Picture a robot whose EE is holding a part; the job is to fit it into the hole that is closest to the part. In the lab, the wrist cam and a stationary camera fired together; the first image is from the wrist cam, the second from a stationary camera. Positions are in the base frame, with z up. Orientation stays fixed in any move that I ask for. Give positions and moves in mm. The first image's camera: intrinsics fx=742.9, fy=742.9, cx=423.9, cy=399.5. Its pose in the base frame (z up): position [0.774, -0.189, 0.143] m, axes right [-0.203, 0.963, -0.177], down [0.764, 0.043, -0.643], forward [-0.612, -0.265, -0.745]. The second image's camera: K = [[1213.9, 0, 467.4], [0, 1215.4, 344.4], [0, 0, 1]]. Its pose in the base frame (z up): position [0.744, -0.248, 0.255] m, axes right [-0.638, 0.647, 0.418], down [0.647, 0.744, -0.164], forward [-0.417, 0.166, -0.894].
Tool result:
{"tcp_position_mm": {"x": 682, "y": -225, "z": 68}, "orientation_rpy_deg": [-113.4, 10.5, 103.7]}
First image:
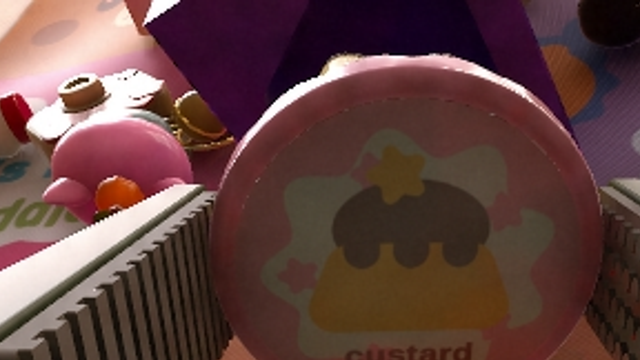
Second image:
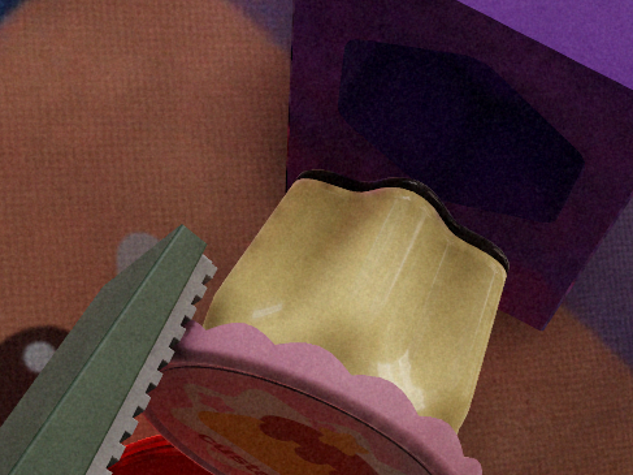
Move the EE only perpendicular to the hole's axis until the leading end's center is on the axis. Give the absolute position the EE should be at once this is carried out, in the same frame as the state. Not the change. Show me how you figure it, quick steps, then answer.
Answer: Now at {"x": 682, "y": -225, "z": 68}
Move by {"x": 0, "y": 0, "z": -1}
x: 682 + 0 = 682
y: -225 + 0 = -225
z: 68 - 1 = 67
Answer: {"x": 682, "y": -225, "z": 67}
